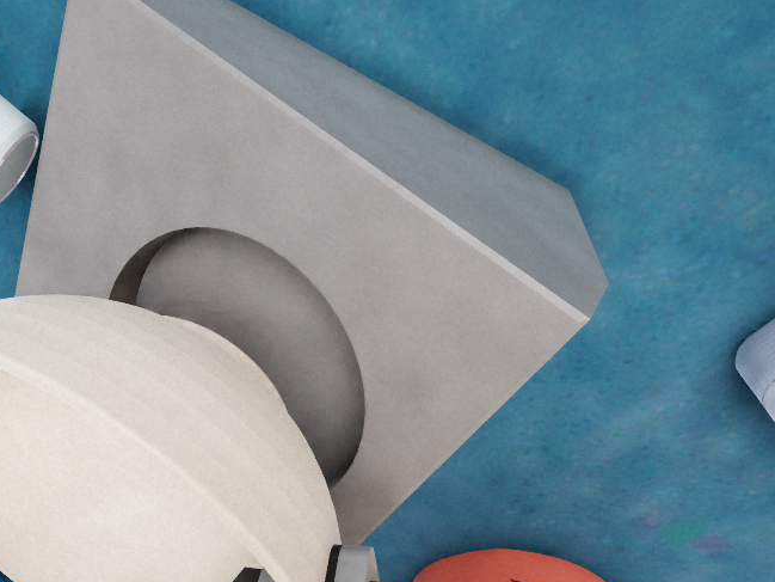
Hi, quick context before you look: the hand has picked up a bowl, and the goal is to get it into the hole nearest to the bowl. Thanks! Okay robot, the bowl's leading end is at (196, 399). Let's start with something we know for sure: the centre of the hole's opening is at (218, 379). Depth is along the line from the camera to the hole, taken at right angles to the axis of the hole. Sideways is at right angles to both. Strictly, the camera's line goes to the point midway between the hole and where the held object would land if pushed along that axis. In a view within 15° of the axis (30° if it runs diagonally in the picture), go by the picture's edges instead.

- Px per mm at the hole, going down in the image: 3.6
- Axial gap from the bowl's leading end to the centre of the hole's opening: 1.05 cm
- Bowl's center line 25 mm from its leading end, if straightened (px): (133, 442)
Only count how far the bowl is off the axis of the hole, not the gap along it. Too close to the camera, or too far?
Too far.
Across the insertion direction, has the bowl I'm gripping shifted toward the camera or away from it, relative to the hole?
It has shifted away from the camera.
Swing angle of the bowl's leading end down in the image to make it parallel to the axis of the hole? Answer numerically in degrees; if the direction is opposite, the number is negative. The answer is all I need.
14
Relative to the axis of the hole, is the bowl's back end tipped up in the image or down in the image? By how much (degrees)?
14° down
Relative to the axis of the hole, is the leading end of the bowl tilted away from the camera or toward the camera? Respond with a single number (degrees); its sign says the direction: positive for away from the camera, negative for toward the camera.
-8
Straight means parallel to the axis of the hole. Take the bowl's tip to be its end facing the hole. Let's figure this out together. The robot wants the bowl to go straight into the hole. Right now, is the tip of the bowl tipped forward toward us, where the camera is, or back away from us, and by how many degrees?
Forward toward us, 8 degrees.
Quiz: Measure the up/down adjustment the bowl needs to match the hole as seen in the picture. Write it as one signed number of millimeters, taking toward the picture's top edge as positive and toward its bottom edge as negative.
+1.1 mm
